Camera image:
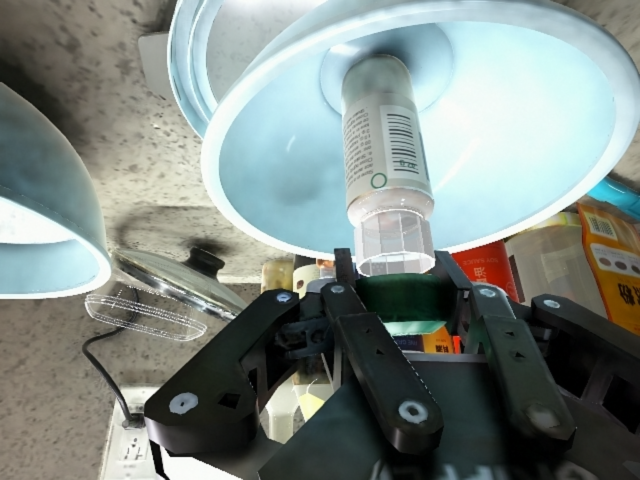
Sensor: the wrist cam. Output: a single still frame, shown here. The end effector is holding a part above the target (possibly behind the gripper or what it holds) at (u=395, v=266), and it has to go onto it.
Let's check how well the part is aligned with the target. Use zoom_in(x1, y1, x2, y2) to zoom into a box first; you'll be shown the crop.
zoom_in(310, 200, 470, 360)
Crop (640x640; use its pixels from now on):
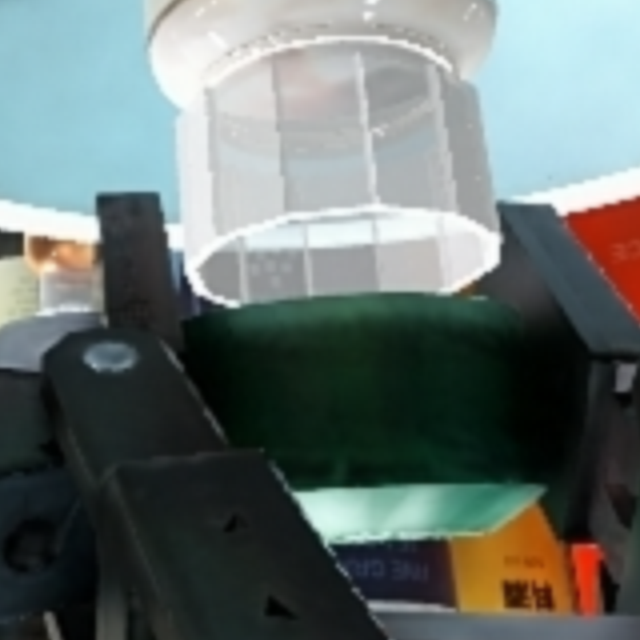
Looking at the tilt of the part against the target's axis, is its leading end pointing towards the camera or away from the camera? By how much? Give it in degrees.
Towards, 7°
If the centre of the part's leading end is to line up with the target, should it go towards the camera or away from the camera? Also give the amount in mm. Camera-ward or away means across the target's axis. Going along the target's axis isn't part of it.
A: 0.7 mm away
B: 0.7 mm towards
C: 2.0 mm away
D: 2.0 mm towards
D
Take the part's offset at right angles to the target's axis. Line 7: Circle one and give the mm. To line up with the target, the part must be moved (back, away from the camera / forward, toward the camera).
Forward, toward the camera, 2.0 mm
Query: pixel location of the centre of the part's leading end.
(329, 324)
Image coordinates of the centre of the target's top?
(341, 266)
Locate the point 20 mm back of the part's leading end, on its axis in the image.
(350, 511)
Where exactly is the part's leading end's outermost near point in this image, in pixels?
(324, 286)
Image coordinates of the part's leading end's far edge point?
(333, 354)
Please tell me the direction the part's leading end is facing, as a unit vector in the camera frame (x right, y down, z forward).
[-0.05, -0.95, 0.31]
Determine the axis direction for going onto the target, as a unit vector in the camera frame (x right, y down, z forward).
[-0.02, -0.91, 0.42]
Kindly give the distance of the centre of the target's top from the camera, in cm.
16.2 cm
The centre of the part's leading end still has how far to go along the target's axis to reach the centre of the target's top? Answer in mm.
5.9 mm
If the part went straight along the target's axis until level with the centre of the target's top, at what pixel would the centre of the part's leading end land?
(324, 274)
